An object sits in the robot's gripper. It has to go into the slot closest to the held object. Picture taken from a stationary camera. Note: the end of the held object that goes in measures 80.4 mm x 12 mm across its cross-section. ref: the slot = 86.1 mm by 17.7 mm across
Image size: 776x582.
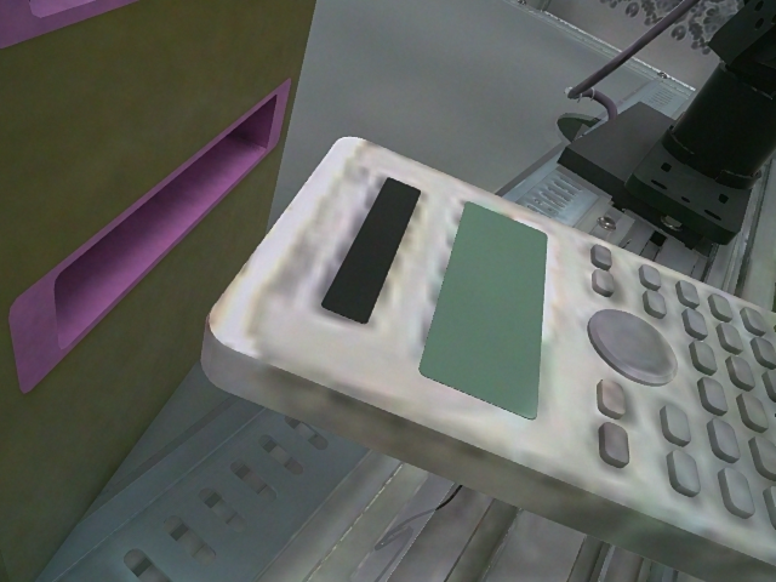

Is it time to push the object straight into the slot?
Yes. It's lined up and straight, so slide it straight in.
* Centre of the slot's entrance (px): [192, 194]
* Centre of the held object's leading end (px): [280, 226]
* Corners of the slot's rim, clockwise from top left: [52, 278], [278, 92], [266, 150], [59, 354]
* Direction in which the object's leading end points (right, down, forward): [-0.92, -0.38, -0.01]
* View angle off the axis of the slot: 70°
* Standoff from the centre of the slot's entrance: 20.5 mm
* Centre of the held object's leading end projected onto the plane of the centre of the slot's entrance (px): [192, 189]
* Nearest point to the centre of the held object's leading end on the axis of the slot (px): [280, 231]
